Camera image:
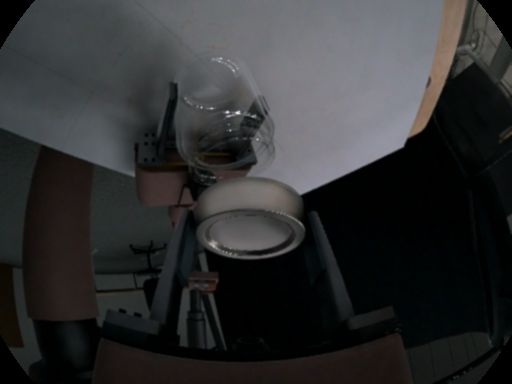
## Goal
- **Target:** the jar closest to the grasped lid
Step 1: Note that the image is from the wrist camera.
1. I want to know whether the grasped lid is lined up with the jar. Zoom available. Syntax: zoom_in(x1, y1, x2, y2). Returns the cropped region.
zoom_in(180, 90, 370, 280)
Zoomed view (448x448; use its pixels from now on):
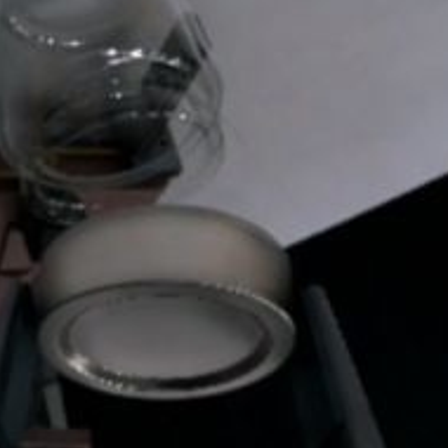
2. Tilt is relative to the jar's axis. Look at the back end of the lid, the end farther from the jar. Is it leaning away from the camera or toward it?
Toward it
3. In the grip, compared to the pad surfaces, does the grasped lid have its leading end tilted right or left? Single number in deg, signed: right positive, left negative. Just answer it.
0
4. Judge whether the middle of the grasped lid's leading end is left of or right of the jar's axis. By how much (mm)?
right, 2.2 mm
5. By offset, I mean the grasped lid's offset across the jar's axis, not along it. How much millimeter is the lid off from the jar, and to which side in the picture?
2.2 mm to the right
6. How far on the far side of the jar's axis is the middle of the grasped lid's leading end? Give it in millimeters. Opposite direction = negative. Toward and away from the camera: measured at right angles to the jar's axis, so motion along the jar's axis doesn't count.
12.1
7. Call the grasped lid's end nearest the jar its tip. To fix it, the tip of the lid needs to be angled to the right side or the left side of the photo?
It needs to be angled to the left side.
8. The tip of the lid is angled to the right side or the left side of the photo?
It is angled to the right side.
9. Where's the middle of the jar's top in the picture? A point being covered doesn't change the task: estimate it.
[126, 179]
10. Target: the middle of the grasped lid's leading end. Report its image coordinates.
[165, 290]
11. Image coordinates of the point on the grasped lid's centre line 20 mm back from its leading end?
[165, 352]
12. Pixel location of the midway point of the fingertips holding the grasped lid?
[165, 312]
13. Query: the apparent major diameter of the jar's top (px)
207 px
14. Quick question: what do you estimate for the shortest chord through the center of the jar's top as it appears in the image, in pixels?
107 px
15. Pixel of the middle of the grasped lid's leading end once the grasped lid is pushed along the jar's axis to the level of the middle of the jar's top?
[138, 196]
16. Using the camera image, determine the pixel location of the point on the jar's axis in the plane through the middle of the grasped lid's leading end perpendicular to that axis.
[154, 279]
